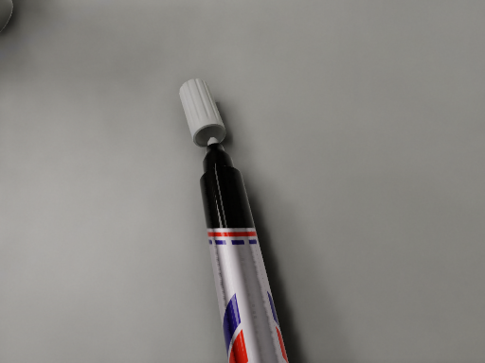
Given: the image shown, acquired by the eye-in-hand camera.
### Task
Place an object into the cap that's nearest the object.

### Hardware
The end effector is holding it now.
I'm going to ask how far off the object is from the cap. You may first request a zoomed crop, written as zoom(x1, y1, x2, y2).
zoom(150, 80, 280, 210)
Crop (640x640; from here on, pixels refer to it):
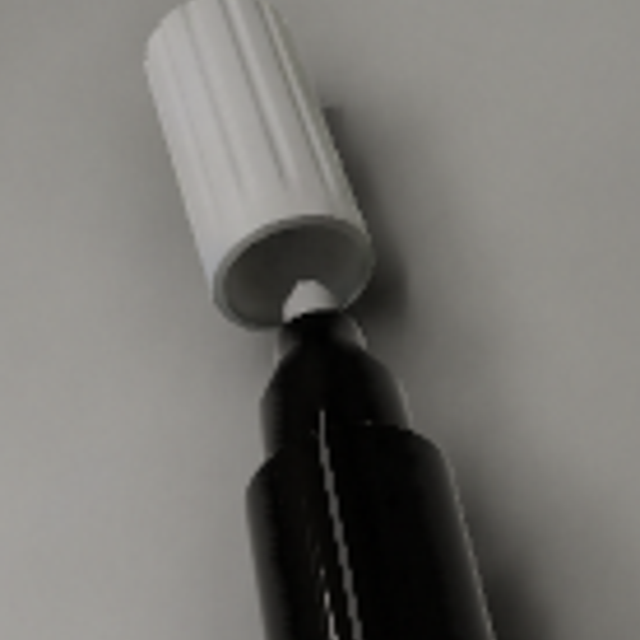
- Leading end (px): (306, 284)
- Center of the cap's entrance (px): (294, 277)
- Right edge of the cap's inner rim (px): (363, 254)
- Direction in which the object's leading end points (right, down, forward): [-0.19, -0.76, 0.62]
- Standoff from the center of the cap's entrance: 3.4 mm
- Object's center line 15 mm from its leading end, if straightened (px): (357, 432)
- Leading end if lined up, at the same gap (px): (304, 308)
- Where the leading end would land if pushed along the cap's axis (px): (295, 253)
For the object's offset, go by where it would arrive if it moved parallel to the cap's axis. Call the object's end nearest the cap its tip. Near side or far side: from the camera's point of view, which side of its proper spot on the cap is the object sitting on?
Near side
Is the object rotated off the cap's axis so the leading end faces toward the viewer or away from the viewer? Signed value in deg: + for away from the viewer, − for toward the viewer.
5
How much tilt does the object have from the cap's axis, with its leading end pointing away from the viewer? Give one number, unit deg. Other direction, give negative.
5
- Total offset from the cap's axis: 2.7 mm
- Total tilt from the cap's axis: 7 deg
